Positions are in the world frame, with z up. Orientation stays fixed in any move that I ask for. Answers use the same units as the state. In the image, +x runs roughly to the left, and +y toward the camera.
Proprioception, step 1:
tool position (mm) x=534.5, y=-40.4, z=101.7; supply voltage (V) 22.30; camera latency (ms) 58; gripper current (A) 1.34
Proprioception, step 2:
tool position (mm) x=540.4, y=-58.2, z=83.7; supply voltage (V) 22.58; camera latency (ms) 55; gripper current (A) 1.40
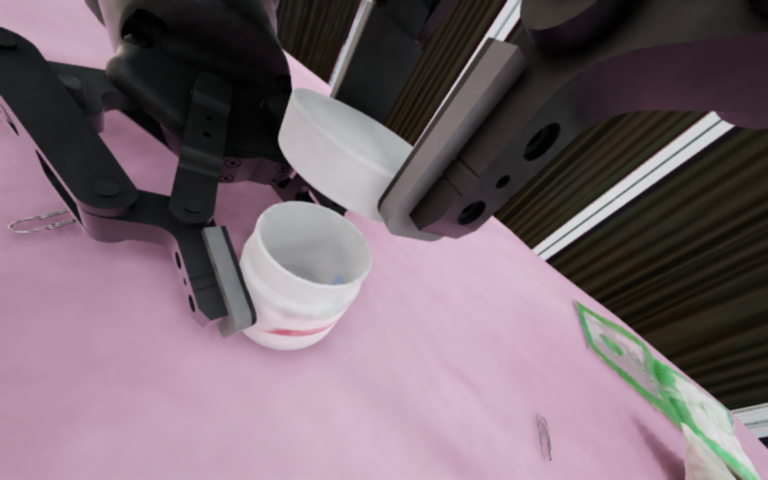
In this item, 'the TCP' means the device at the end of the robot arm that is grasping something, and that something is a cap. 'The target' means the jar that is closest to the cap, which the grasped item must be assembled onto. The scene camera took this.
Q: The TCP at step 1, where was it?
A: x=534.5, y=-40.4, z=101.7
